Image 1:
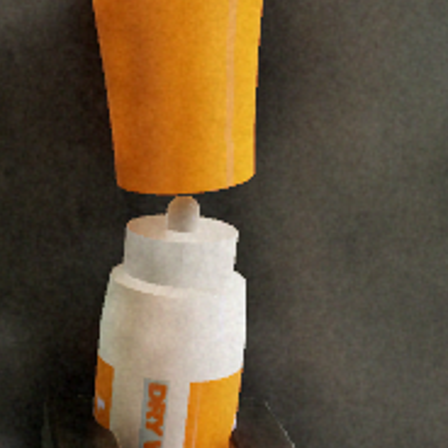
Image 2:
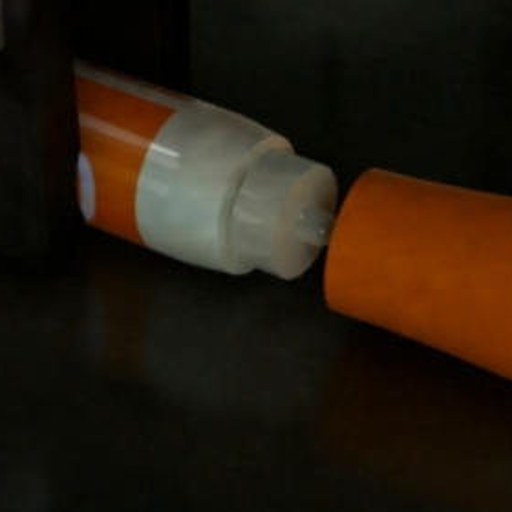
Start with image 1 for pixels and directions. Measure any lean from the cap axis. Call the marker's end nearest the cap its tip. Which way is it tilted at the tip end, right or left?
right

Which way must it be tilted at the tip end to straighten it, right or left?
left

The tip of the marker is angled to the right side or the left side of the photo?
It is angled to the right side.
